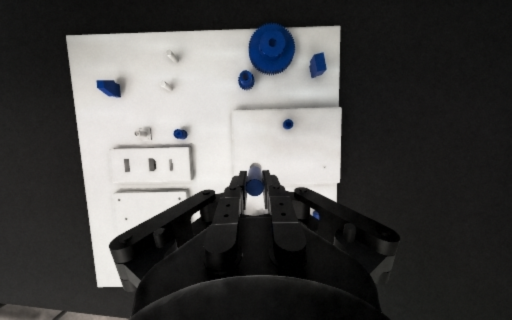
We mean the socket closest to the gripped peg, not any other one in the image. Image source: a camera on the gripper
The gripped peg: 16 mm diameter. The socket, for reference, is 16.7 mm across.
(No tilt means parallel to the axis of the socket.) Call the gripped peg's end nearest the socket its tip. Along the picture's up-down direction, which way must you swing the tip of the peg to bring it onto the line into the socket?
Downward

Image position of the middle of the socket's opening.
(255, 168)

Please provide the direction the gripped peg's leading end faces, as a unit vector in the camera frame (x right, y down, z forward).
[0.00, -0.19, 0.98]

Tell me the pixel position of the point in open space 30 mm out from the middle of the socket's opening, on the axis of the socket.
(255, 172)

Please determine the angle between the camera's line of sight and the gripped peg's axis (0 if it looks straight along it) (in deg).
16

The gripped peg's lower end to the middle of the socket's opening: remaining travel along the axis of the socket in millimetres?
Can't tell exactly when looking along the axis: probably 31 to 55 mm. A side view would help.

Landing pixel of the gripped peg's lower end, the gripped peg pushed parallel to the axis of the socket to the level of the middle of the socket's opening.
(255, 168)

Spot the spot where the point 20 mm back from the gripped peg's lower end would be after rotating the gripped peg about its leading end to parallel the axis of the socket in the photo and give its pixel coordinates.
(254, 176)
